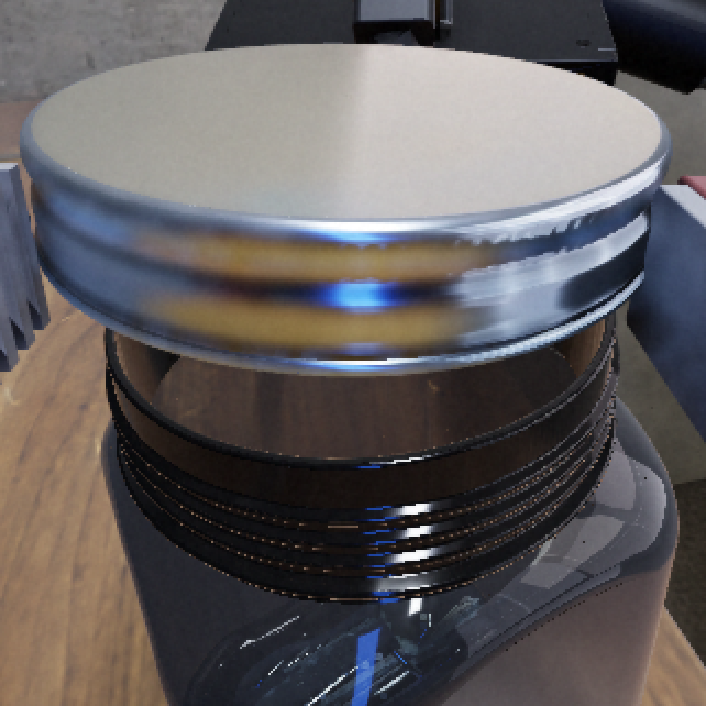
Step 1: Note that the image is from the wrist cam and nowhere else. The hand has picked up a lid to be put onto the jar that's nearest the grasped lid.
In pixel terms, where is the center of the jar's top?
(357, 282)
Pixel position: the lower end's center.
(347, 203)
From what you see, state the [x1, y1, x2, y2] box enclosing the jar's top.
[102, 189, 615, 467]
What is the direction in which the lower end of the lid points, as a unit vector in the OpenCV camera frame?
[-0.01, 0.90, 0.43]
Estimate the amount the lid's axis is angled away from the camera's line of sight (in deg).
66.4
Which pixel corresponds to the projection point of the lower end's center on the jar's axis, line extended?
(352, 201)
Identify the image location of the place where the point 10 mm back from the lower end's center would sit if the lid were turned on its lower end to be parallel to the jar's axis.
(343, 138)
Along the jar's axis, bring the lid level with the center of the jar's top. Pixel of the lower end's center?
(352, 285)
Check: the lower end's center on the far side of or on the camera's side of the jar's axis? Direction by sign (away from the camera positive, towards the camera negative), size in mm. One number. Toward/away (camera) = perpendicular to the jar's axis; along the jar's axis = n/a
-0.8
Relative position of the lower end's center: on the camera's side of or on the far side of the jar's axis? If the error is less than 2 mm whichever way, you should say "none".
none
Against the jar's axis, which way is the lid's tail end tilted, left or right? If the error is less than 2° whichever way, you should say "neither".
right
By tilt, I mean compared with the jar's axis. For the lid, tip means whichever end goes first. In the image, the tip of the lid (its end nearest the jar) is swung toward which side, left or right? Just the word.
left
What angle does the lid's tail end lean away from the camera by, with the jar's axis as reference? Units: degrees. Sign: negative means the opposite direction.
-0.1
